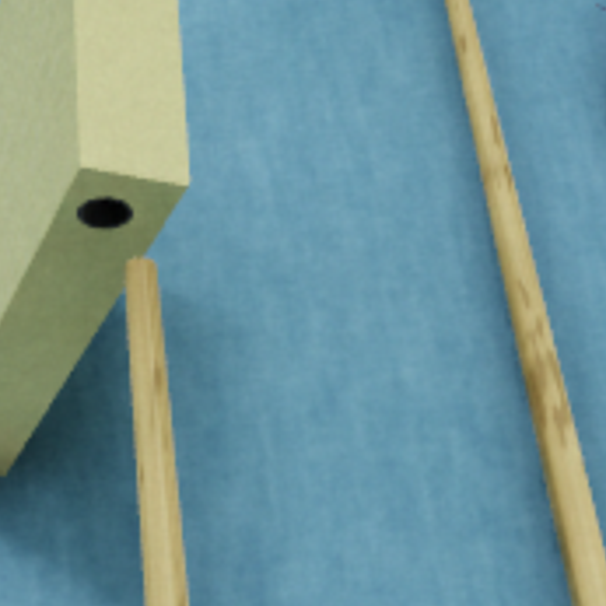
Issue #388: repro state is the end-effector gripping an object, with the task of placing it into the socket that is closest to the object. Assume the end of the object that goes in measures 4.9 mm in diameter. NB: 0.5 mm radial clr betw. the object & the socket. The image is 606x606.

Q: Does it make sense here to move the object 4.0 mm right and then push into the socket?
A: No. That move goes the wrong way. Swing the object's rear end 10.1 degrees toward the camera, pivoting on its leading end. Move the object 4.0 mm left. Then slide it straight in.
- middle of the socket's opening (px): (105, 213)
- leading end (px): (139, 261)
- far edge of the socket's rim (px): (106, 226)
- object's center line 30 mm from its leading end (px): (158, 499)
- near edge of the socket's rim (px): (104, 199)
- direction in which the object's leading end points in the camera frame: [-0.09, -0.97, 0.23]
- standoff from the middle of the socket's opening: 7.1 mm
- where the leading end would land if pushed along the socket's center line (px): (137, 212)
